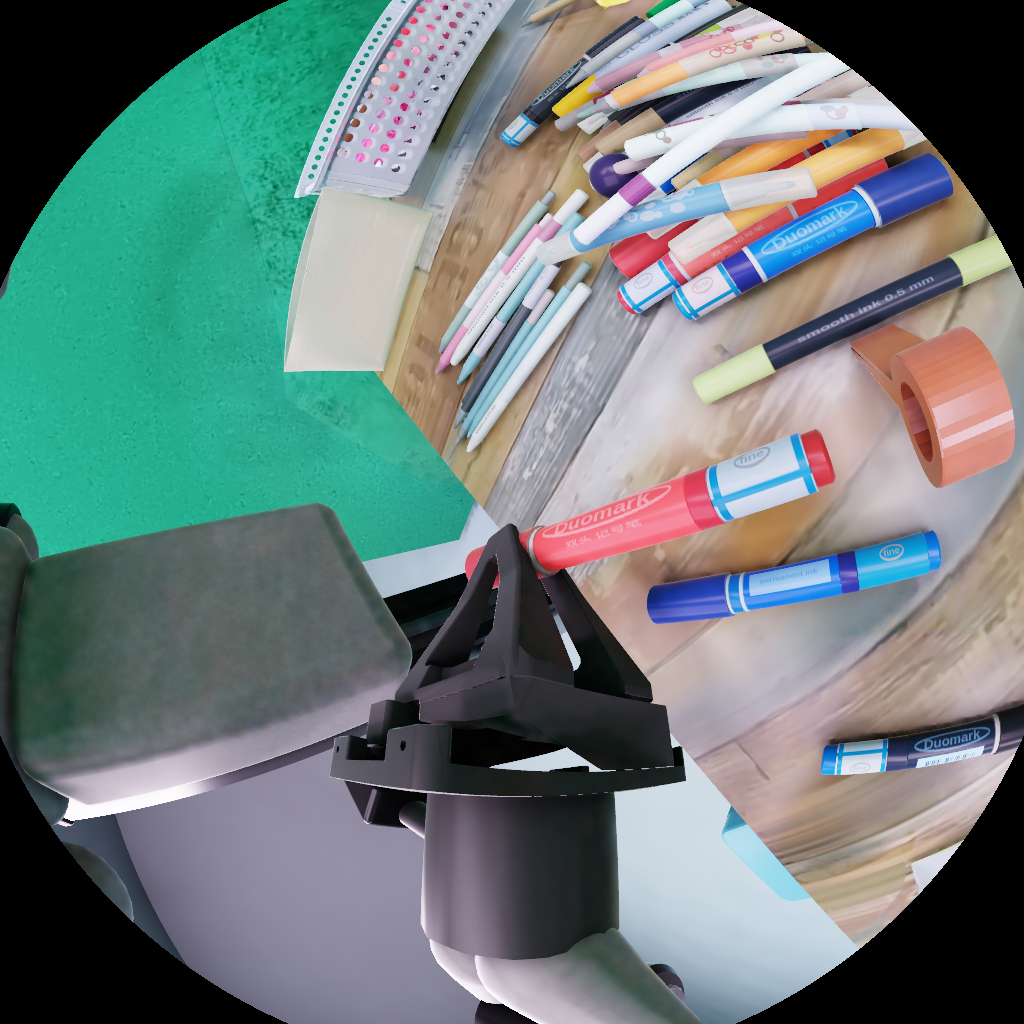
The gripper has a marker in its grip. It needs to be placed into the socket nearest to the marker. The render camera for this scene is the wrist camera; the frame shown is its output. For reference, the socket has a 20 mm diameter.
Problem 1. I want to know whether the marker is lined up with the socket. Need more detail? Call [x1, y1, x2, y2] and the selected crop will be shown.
[670, 240, 1020, 590]
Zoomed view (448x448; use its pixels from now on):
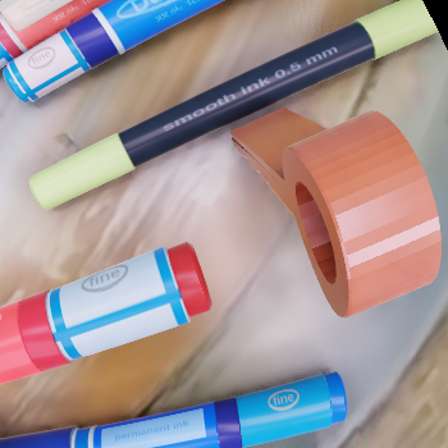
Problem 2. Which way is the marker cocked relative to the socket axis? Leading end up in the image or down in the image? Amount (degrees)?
0°
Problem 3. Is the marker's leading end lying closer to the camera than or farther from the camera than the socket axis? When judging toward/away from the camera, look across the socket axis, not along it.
Closer
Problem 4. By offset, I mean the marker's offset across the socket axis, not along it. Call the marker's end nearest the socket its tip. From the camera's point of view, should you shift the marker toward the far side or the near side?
The far side
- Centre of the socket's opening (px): (316, 232)
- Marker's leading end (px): (203, 274)
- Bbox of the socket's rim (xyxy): [295, 181, 336, 284]
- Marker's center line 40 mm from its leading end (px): (33, 335)
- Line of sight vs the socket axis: 76°
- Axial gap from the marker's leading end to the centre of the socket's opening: 26.9 mm
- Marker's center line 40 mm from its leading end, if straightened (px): (33, 334)
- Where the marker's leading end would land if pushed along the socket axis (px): (318, 228)
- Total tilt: 0°
